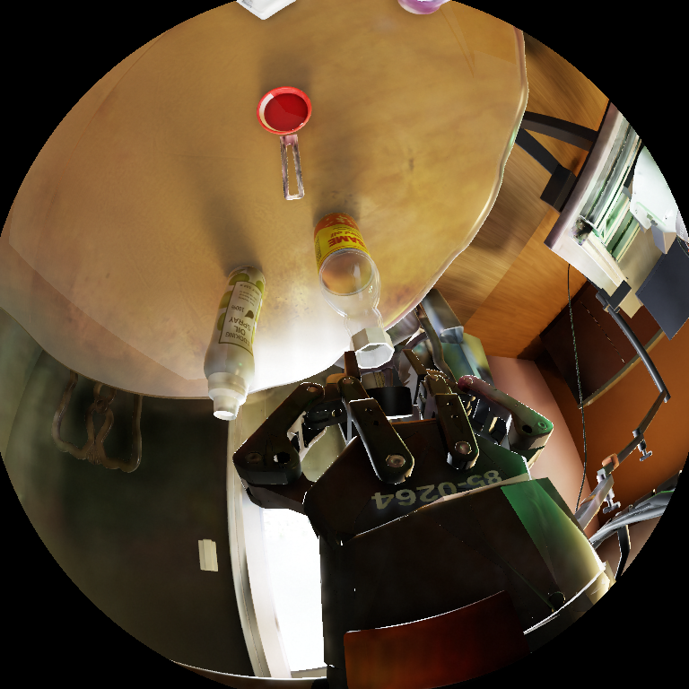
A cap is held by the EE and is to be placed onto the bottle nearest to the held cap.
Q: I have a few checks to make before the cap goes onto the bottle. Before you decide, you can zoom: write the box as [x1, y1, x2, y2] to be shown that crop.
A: [310, 330, 440, 460]
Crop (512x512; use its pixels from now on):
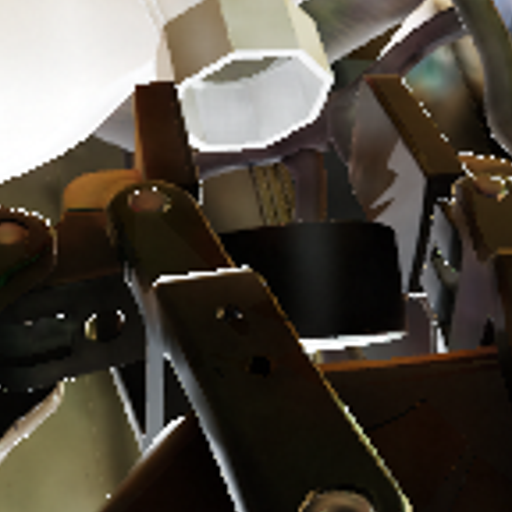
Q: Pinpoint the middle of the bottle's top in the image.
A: (250, 102)
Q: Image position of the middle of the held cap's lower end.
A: (285, 241)
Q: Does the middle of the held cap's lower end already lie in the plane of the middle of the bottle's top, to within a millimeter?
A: No
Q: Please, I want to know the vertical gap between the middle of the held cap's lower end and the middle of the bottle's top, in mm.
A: 28.2 mm
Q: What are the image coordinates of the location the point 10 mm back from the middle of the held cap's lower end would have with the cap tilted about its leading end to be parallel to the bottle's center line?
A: (300, 296)
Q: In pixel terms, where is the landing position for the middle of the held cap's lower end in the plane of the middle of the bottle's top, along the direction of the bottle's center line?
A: (247, 100)
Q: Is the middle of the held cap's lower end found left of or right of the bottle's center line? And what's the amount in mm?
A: Left, 0.4 mm
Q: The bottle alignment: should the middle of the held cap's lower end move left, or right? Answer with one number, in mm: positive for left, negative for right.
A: -0.4
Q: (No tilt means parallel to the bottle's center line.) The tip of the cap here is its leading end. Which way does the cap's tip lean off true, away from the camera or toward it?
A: Toward
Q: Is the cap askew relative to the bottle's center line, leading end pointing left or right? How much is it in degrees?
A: Right, 9°
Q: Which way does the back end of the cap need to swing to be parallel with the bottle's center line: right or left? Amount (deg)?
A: Right, 9°
